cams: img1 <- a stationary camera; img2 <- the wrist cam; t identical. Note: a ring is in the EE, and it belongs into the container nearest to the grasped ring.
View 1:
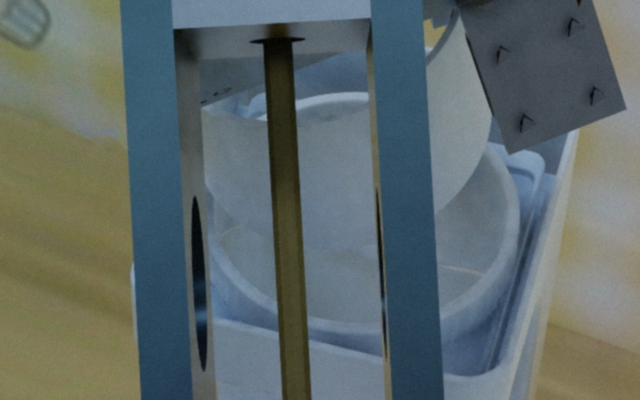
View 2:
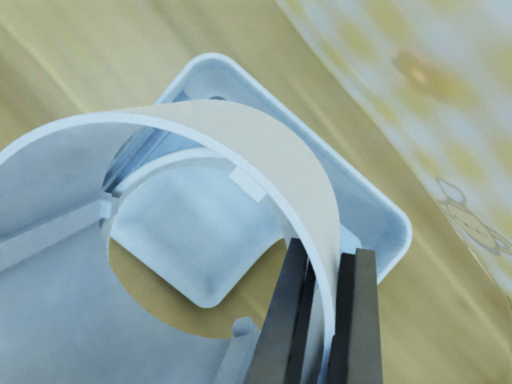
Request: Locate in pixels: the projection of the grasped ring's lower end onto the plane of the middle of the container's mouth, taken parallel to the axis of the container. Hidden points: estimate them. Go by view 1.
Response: [339, 149]
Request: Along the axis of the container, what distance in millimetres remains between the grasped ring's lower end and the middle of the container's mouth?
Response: 13 mm
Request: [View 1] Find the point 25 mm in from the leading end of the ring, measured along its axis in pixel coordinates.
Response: [325, 66]
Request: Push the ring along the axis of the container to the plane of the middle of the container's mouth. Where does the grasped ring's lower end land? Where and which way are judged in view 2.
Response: [211, 221]
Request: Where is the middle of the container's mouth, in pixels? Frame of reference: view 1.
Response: [365, 183]
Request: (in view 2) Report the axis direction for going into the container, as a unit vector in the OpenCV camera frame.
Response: [-0.07, -0.12, 0.99]
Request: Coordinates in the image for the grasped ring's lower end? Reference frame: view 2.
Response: [211, 228]
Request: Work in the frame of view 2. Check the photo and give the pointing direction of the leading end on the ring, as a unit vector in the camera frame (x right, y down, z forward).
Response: [0.18, -0.22, 0.96]
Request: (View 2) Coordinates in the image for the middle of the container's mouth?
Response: [215, 261]
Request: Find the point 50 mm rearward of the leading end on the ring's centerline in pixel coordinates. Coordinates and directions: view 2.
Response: [150, 293]
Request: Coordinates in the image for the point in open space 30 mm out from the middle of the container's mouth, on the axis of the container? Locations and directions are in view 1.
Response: [369, 108]
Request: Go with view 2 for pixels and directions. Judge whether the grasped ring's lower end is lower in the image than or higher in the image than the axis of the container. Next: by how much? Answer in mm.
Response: Higher, 15 mm
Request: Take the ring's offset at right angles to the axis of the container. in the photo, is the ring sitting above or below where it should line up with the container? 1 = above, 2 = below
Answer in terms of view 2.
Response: 1
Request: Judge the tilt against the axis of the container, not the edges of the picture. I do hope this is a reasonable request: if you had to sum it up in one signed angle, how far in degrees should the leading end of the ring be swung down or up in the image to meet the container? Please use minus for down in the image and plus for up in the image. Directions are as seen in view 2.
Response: -5.8°
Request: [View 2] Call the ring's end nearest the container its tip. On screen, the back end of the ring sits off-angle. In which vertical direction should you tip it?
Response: Up
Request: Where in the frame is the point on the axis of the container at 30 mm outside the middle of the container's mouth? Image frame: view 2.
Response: [214, 288]
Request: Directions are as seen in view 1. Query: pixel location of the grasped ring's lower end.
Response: [340, 116]
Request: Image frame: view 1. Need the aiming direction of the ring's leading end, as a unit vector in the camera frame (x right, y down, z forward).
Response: [0.17, 0.49, 0.86]
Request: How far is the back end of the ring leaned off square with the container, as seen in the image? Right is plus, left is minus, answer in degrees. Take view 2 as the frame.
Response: -14.5°
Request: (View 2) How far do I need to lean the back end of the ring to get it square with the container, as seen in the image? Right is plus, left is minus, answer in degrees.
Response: 14.5°
